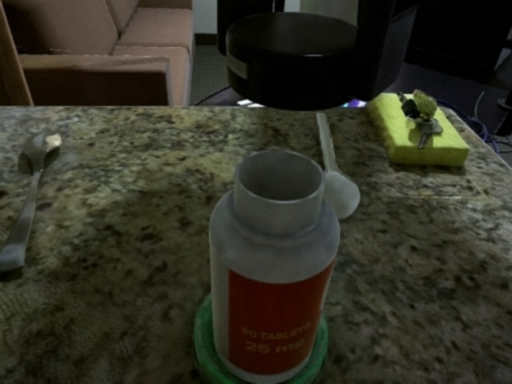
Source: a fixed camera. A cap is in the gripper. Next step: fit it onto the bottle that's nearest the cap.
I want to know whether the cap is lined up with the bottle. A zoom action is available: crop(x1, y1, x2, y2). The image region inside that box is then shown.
crop(130, 0, 390, 260)
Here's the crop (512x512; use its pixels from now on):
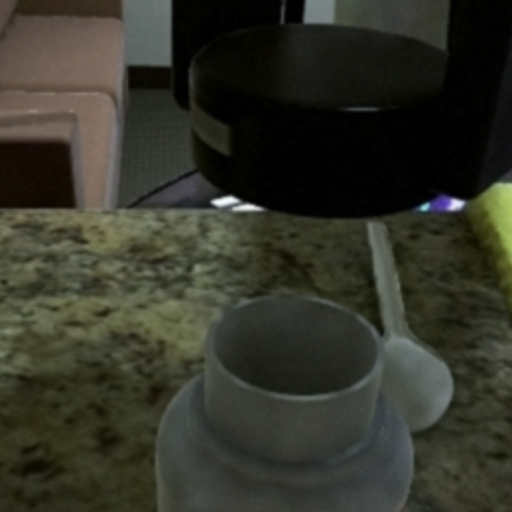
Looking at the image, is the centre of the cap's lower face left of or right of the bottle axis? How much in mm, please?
Right, 1 mm
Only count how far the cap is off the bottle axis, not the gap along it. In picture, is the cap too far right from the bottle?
Yes
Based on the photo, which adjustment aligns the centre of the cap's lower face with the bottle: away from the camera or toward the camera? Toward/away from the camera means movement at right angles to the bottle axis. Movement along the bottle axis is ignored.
Toward
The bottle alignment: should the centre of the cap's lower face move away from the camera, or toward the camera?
Toward
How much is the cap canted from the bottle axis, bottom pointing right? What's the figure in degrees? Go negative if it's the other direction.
1
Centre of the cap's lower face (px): [322, 158]
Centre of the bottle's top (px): [295, 342]
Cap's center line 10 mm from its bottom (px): [329, 92]
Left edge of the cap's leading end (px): [193, 147]
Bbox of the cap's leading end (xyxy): [191, 109, 455, 221]
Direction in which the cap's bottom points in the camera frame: [-0.03, 0.77, 0.64]
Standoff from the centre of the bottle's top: 33 mm
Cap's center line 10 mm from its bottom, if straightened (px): [330, 91]
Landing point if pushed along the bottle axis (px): [302, 333]
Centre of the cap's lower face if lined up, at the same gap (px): [313, 165]
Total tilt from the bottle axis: 1 deg
